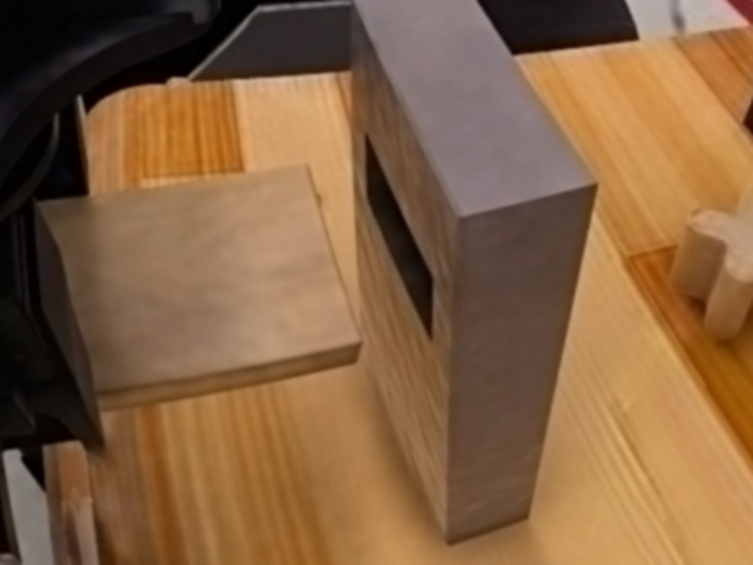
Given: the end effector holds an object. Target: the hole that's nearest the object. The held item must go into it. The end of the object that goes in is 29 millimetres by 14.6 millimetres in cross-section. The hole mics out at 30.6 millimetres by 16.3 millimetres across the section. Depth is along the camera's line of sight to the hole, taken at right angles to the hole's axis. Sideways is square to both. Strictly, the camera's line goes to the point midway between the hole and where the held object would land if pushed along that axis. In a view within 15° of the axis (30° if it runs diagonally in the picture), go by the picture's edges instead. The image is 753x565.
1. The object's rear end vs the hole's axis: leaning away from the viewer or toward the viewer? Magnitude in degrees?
0 deg

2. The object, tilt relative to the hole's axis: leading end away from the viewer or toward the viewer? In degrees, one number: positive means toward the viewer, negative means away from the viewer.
0

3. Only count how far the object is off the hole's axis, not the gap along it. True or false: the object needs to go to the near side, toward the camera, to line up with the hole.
True

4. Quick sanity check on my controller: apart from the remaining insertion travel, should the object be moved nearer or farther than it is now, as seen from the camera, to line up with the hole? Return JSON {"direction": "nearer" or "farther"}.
{"direction": "nearer"}

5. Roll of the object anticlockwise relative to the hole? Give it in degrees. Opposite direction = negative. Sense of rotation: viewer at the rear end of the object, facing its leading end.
-21

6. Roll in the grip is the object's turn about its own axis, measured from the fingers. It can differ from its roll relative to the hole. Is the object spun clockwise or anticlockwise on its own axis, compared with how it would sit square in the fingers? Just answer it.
Clockwise

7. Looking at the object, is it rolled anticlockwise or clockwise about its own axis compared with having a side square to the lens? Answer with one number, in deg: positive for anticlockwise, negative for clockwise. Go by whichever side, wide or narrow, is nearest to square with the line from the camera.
17

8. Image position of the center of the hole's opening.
(395, 234)

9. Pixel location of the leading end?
(332, 264)

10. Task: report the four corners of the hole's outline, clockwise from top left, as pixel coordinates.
(365, 129), (433, 278), (431, 343), (366, 199)

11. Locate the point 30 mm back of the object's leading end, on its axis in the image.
(141, 297)

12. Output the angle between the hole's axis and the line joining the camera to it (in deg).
78 deg

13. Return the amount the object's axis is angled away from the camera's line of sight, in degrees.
82 deg

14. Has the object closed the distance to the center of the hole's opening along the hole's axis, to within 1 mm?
No

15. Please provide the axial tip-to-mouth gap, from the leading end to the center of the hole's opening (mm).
10.1 mm

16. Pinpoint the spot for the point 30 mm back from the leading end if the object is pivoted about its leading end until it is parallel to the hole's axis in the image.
(141, 297)

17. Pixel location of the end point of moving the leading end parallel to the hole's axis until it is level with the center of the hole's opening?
(395, 251)
